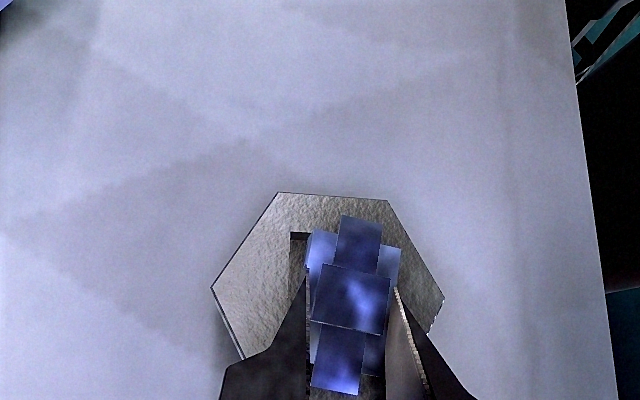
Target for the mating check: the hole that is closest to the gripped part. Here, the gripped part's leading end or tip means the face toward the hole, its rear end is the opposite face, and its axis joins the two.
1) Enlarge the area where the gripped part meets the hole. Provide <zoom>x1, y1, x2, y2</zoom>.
<zoom>180, 110, 470, 400</zoom>
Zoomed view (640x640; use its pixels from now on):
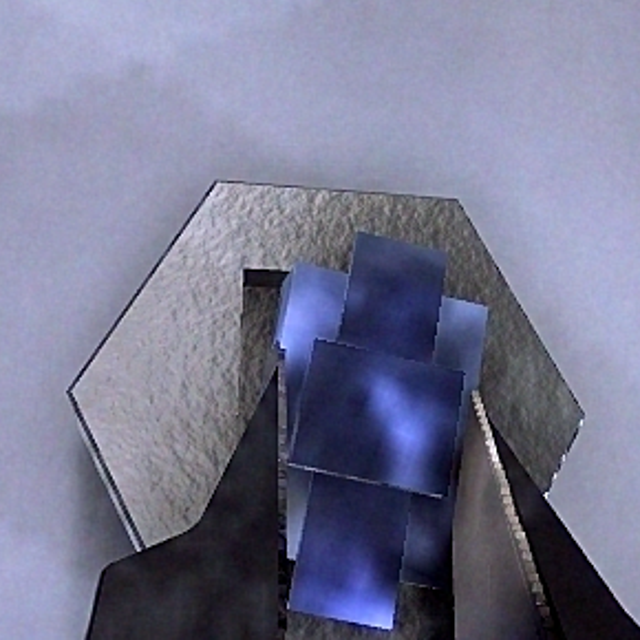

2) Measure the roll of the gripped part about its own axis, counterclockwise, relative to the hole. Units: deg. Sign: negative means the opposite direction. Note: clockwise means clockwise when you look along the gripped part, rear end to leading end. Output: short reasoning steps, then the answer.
Across its leading end, its midline runs from (325, 566) to (371, 303)
Matched to the hole, that would run from (347, 569) to (351, 300)
So it's rolled about 9° clockwise
Final answer: -9

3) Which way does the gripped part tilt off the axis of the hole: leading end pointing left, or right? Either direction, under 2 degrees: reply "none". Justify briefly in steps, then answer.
Leading end at (349, 429)
10 mm back along its center line: (373, 419)
If it were straight, that would be at (372, 416)
The difference has a component of 1.5 px right
At about 10.87 px/mm, that's 1.5 / 10.87 = 0.1 mm
Its rear end leans asin(0.1 / 10) = 1° that way, so its leading end points left
Final answer: none

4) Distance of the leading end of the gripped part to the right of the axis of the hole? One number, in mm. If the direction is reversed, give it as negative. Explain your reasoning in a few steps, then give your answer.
Leading end at (349, 429), hole at (336, 403)
Gap along the axis ≈ 1.2 mm
Pushed straight in, it lands at (347, 431)
Its miss has a component of 10.2 px right
Scale that way ≈ 9.79 px/mm
Offset = 10.2 / 9.79 = 1.0 mm
Final answer: 1.0

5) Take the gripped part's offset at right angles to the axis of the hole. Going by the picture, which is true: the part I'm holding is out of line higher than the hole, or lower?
lower

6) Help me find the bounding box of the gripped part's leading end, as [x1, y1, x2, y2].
[228, 282, 459, 586]

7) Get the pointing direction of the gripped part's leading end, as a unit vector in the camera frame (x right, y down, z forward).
[-0.18, 0.30, 0.94]

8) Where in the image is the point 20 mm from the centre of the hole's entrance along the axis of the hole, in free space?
(382, 369)
